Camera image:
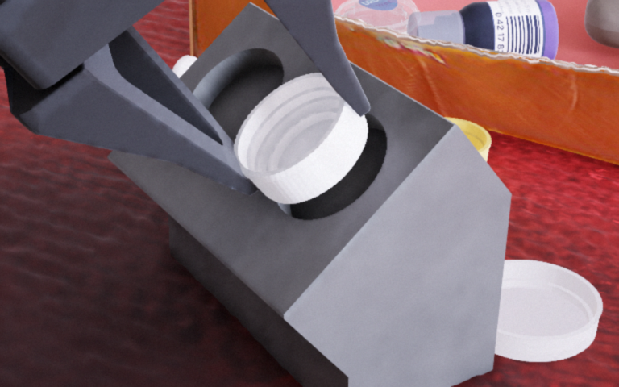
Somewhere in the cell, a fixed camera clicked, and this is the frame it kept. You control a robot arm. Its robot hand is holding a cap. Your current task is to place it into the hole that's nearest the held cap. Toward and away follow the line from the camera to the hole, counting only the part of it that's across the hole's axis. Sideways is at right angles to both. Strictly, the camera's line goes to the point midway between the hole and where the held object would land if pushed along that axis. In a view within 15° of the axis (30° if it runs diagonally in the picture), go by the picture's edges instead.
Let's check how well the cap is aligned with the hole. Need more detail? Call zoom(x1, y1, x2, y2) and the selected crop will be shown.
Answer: zoom(210, 30, 470, 290)
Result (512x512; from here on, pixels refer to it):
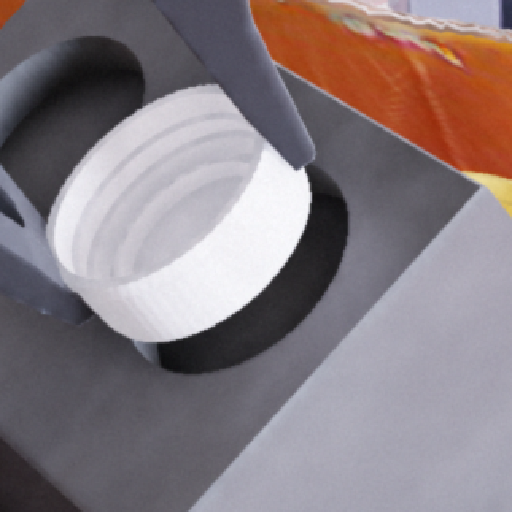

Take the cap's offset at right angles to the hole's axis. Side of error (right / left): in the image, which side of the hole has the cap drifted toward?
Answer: Left

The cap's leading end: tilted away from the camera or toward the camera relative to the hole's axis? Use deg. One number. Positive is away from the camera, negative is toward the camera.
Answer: -6

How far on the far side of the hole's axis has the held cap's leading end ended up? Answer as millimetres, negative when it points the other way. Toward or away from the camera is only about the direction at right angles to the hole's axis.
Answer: 2

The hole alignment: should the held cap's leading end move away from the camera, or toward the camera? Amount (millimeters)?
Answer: toward, 2 mm

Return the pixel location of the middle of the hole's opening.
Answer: (234, 263)

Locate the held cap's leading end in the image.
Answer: (209, 249)

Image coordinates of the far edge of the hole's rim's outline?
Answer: (178, 204)

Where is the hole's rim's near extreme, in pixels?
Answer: (294, 328)

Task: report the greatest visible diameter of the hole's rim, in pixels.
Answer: 259 px

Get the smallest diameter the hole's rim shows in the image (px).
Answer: 169 px

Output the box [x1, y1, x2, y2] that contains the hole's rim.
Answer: [125, 158, 348, 372]

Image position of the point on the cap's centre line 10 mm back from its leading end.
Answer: (168, 202)

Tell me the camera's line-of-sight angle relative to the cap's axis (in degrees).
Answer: 56°

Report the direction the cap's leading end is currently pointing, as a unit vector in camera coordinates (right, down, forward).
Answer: [0.55, 0.61, 0.58]

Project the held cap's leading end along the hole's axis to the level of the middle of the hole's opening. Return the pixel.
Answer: (220, 260)
